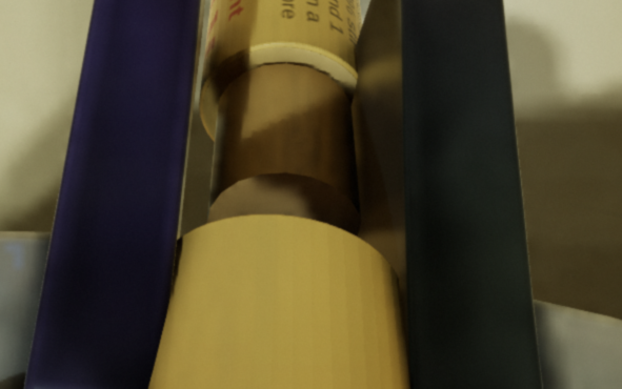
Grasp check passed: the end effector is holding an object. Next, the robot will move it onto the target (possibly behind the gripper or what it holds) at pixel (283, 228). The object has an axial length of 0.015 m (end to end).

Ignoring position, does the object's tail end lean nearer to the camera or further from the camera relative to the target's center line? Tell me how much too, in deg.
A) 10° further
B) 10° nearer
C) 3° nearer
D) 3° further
D
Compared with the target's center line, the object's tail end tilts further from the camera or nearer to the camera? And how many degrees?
Further, 3°
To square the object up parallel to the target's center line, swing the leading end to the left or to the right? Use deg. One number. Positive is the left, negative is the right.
0
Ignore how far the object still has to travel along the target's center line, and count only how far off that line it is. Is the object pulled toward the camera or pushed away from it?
pulled
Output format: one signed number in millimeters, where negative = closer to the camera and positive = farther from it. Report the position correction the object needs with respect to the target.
6.5
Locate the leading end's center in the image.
(275, 291)
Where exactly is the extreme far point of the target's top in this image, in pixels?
(283, 280)
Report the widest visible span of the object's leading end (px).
249 px
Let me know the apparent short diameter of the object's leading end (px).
151 px
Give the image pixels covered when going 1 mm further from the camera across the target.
9.2
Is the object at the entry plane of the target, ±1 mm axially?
No
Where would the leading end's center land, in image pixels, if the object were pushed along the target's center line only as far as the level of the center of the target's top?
(277, 165)
